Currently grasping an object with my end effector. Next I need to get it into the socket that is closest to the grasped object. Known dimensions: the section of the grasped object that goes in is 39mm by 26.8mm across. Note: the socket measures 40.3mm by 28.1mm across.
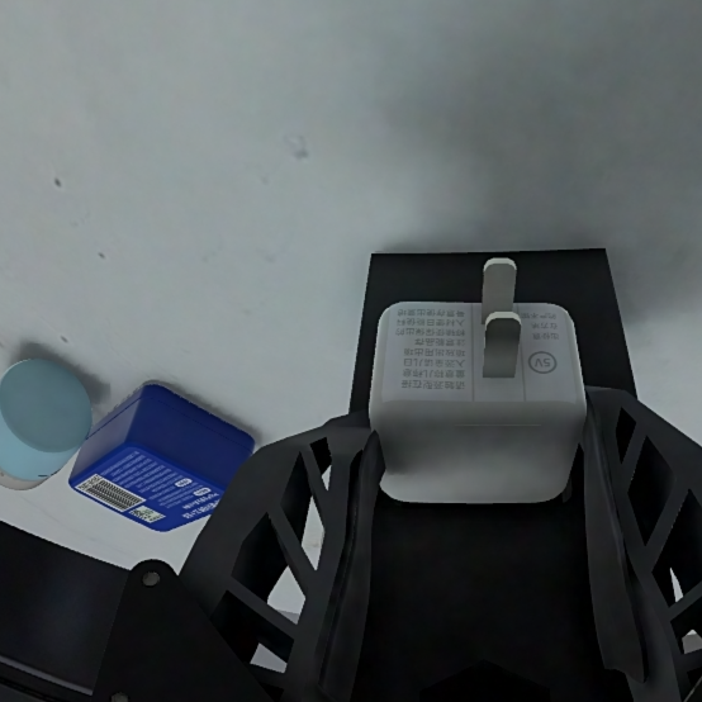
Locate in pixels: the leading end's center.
(471, 456)
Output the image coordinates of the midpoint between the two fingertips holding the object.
(474, 377)
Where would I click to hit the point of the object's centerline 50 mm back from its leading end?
(481, 306)
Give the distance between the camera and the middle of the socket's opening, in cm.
16.2 cm
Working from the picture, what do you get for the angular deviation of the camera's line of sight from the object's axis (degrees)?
30.7°
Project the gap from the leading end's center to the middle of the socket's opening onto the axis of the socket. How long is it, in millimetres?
4.3 mm
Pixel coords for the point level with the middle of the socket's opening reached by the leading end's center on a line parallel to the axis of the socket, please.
(472, 465)
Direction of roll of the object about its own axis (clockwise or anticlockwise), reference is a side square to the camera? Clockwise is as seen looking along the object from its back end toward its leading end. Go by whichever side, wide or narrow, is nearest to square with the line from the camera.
anticlockwise
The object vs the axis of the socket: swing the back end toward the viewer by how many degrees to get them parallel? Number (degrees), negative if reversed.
1.5
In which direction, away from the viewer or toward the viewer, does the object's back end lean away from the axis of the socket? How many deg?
away, 1.5°
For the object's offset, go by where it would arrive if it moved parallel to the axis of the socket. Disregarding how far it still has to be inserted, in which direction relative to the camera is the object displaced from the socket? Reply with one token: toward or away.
toward
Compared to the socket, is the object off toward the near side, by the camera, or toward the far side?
Toward the near side, 3.0 mm.
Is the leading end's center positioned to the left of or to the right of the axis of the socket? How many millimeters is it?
left, 2.0 mm
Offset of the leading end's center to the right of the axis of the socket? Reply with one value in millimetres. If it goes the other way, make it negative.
-2.0
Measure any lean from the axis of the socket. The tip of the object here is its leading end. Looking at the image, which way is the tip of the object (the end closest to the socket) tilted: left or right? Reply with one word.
left
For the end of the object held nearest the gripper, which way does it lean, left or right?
right
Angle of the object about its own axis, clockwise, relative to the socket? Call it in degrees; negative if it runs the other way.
-0.2
